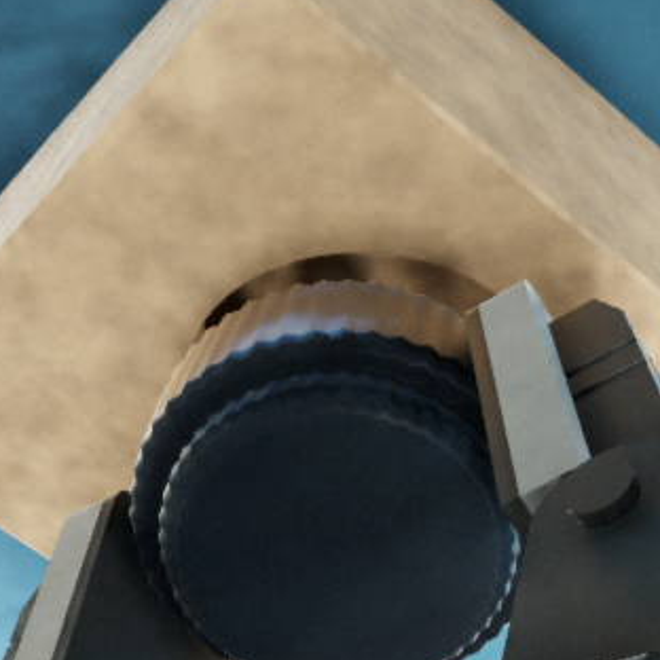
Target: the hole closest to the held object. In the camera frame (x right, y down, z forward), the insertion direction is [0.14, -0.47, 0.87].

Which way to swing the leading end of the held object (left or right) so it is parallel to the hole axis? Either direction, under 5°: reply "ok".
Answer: ok
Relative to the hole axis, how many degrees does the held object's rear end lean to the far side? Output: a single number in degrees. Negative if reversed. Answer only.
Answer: -17
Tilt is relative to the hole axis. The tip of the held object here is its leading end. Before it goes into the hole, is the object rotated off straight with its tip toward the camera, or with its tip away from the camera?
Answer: It's rotated with its tip away from the camera.
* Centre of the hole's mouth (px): (370, 407)
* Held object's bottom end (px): (346, 458)
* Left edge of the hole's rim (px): (183, 379)
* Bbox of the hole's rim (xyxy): [184, 252, 561, 534]
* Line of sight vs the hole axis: 42°
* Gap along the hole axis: 9 mm
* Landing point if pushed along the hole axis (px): (354, 404)
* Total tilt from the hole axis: 17°
